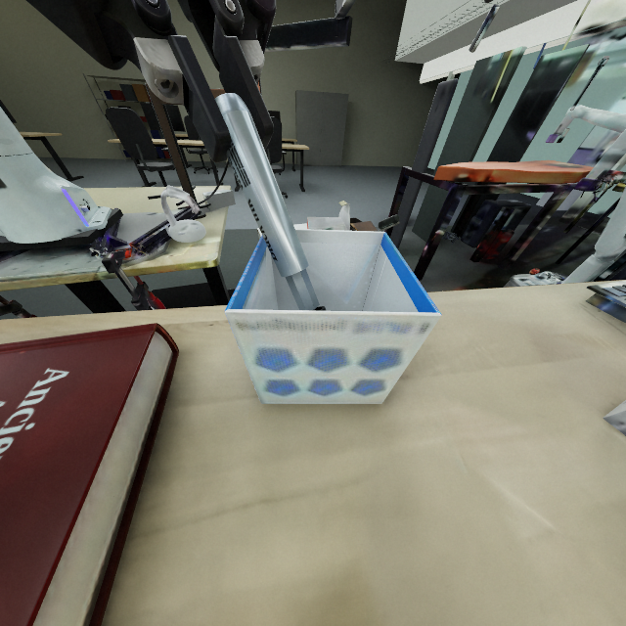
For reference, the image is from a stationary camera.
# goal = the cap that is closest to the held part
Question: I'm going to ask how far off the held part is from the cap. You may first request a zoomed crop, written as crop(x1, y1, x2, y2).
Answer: crop(240, 220, 360, 340)
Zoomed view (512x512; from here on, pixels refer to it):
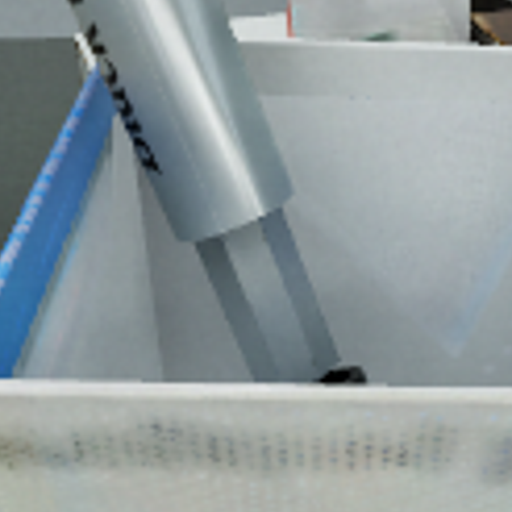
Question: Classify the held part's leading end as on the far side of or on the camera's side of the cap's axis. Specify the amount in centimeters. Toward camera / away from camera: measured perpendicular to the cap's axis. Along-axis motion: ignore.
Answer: Hard to tell from this view: probably between 0.60 cm to the camera's side and 1.00 cm to the far side. A closer look or another angle would help.
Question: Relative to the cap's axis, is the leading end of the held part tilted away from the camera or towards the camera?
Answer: away
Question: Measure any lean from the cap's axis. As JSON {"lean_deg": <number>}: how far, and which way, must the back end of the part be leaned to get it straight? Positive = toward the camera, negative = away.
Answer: {"lean_deg": -11}
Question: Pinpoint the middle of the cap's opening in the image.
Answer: [303, 390]
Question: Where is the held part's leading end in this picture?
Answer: [297, 371]
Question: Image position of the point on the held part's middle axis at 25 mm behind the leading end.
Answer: [243, 240]
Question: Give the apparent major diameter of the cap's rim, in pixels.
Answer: 101
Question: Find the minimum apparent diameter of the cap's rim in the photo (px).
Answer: 20
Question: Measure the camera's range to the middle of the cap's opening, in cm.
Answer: 14.5 cm
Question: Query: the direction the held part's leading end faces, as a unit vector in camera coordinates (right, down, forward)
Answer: [0.35, 0.85, 0.39]
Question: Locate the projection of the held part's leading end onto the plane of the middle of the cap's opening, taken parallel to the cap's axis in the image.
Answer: [303, 387]
